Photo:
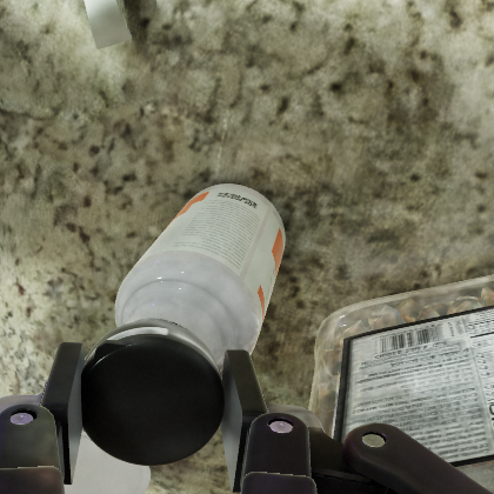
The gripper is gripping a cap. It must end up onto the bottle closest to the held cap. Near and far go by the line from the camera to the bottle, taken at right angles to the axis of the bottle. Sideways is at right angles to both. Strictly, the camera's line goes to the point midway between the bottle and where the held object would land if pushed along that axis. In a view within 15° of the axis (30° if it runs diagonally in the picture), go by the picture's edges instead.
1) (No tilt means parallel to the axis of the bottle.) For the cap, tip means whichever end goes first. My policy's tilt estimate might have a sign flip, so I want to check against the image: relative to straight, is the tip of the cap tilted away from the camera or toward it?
The tip is tilted away from the camera.

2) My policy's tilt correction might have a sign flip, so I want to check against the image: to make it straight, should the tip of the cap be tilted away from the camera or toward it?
The tip should be tilted toward the camera.

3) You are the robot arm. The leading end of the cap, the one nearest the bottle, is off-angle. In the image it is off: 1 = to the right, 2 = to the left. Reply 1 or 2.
2

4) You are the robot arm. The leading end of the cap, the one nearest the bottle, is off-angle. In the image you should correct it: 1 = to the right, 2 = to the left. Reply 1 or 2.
1

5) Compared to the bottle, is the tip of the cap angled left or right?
Left.
